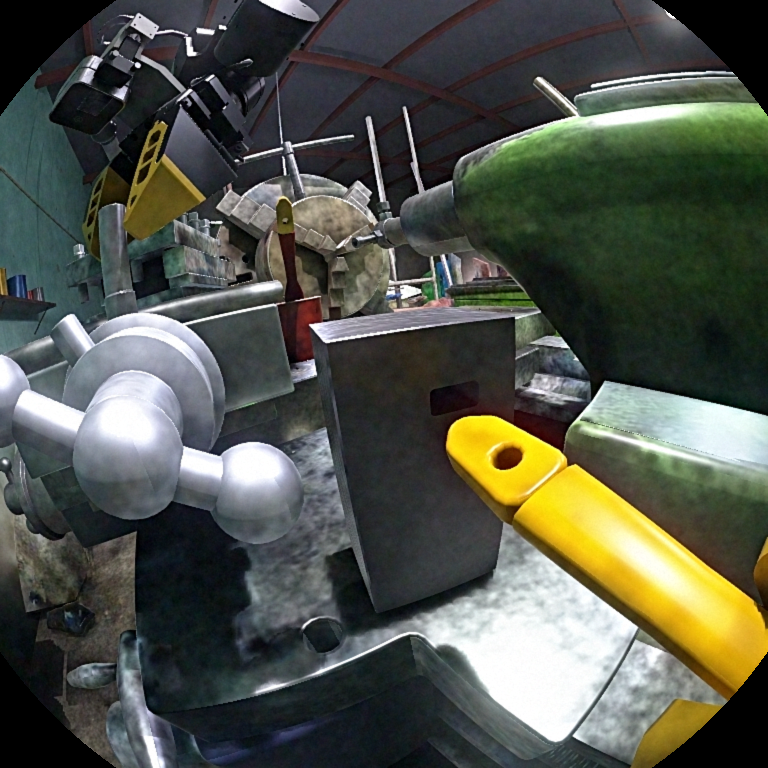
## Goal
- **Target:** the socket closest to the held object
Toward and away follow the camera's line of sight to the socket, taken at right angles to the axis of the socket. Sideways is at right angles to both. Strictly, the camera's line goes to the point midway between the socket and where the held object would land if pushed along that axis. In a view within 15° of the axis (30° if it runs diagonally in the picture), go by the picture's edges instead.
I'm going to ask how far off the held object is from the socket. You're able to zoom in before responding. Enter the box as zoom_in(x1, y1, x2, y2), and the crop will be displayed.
zoom_in(200, 250, 630, 680)
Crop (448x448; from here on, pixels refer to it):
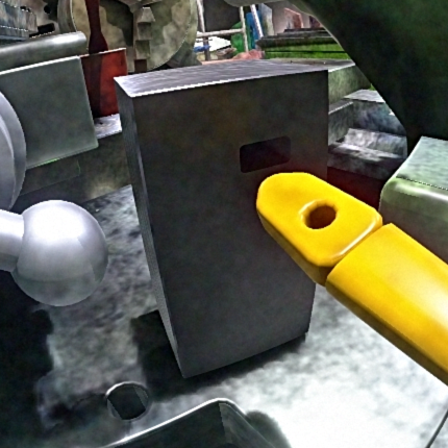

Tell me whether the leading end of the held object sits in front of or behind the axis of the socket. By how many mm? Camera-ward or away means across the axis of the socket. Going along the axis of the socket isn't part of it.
4.8 mm in front

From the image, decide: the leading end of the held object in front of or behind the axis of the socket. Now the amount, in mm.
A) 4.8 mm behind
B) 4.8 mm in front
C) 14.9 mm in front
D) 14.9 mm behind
B

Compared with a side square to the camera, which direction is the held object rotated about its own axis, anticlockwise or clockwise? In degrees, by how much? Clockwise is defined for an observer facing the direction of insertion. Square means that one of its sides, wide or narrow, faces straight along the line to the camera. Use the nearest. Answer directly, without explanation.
25 degrees clockwise

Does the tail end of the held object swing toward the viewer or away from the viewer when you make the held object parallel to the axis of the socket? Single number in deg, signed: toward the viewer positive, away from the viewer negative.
+1

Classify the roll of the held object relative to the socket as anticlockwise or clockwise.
Anticlockwise

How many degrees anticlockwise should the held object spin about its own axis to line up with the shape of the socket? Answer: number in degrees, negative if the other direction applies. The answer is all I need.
-19

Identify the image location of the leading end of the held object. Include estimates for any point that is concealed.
x=270, y=188

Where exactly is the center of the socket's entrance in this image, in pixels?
x=266, y=154

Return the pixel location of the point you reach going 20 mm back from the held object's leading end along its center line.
x=333, y=236

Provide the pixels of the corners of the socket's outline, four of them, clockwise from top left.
x=239, y=145, x=290, y=134, x=290, y=161, x=240, y=174

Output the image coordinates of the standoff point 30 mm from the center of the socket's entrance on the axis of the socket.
x=346, y=204

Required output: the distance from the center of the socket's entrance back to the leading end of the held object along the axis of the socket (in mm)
15.0

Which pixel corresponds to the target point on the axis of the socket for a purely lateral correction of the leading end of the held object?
x=300, y=175

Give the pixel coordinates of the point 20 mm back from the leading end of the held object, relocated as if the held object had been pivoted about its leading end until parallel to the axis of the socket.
x=331, y=236

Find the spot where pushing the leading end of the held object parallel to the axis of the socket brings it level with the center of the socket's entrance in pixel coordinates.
x=239, y=164
